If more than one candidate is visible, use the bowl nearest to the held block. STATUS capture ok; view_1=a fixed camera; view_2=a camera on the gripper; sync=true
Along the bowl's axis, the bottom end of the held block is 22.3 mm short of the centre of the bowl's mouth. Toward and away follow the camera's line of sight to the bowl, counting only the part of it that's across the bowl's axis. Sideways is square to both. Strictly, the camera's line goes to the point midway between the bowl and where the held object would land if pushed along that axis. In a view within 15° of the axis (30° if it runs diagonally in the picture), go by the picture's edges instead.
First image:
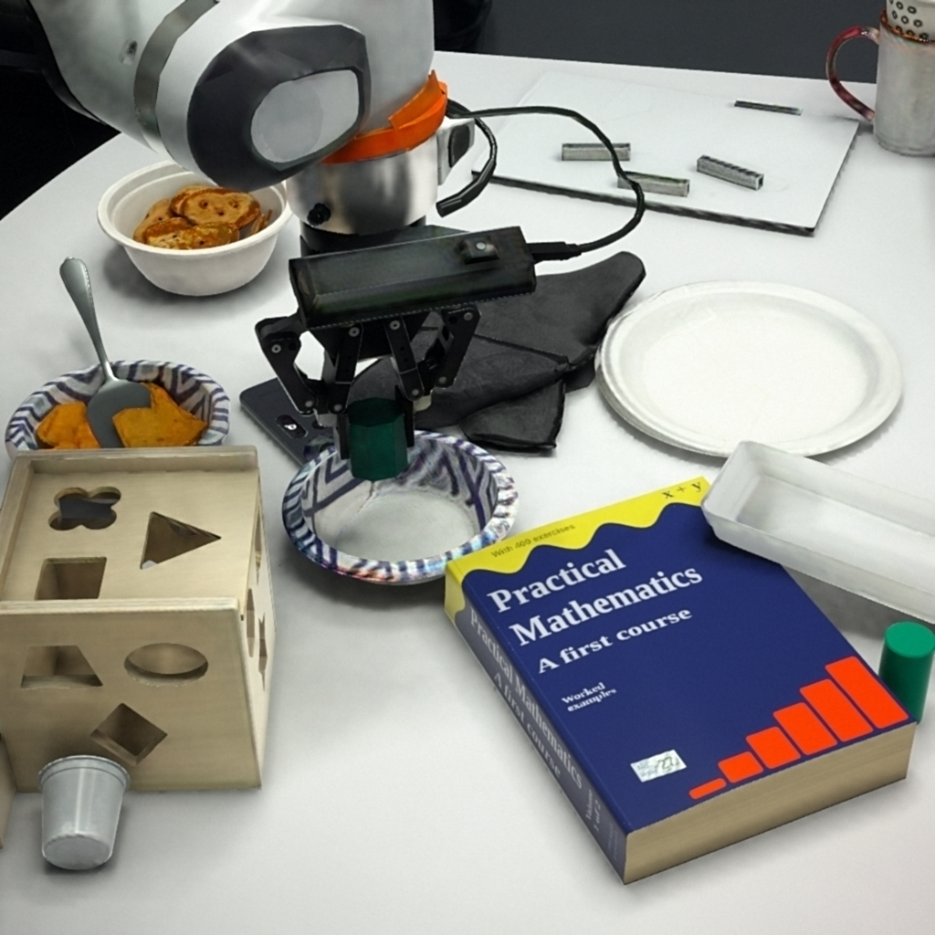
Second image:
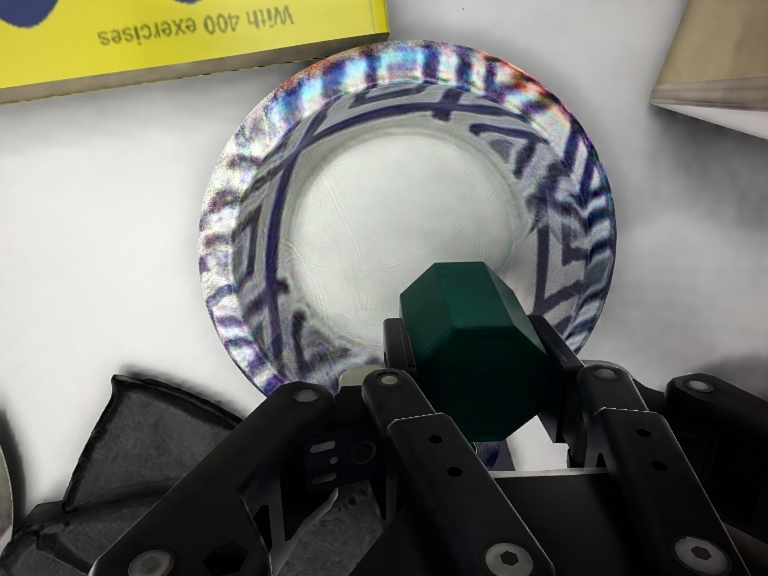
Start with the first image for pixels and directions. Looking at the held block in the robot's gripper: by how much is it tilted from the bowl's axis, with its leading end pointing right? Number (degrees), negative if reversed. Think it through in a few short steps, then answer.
Leading end at (377,466)
30 mm back along its center line: (373,425)
If it were straight, that would be at (375,428)
The difference has a component of 1.4 px left
At about 1.58 px/mm, that's 1.4 / 1.58 = 0.9 mm
Its back end leans asin(0.9 / 30) = 2° that way, so its leading end points right
Answer: 2

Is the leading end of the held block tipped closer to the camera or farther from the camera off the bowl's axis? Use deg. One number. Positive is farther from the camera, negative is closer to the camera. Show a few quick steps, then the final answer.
Leading end at (377,466)
30 mm back along its center line: (373,425)
If it were straight, that would be at (375,428)
The difference has a component of 4.1 px farther from the camera
At about 0.95 px/mm, that's 4.1 / 0.95 = 4.3 mm
Its back end leans asin(4.3 / 30) = 8° that way, so its leading end points closer to the camera
Answer: -8

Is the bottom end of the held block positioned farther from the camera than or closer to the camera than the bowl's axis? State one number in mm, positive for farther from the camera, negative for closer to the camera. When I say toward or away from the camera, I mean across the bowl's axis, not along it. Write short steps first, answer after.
The first image: leading end at (377,466), bowl at (399,496)
The second image: leading end at (455,313), bowl at (413,271)
Let g be the gap along the axis, d the offset away from the first image's camera, and s the offset to the right in the first image
s ≈ -13.0 mm
In the first image it looks 20.5 mm out along the axis: 0.78 g + 0.63 d = 20.5
In the second image it looks 17.7 mm out along the axis: 0.3 g + 0.8 d - 0.52 s = 17.7
Solving: g = 21.9 mm, d = 5.5 mm
Answer: 5.5

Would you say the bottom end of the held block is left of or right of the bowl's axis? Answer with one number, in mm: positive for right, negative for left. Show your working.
Leading end at (377,466), bowl at (399,496)
Gap along the axis ≈ 22.3 mm
Pushed straight in, it lands at (379,493)
Its miss has a component of 20.1 px left
Scale that way ≈ 1.54 px/mm
Offset = 20.1 / 1.54 = 13.1 mm
Answer: -13.1
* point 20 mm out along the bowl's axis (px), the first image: (398,472)
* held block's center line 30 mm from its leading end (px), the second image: (473,366)
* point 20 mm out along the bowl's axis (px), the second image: (419,288)
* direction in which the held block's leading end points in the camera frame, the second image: [-0.05, -0.45, 0.89]
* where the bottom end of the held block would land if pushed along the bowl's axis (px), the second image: (444,291)

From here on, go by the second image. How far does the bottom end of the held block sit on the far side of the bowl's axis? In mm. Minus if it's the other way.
11.9

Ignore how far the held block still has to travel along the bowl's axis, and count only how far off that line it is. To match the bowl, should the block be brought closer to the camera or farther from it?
Closer
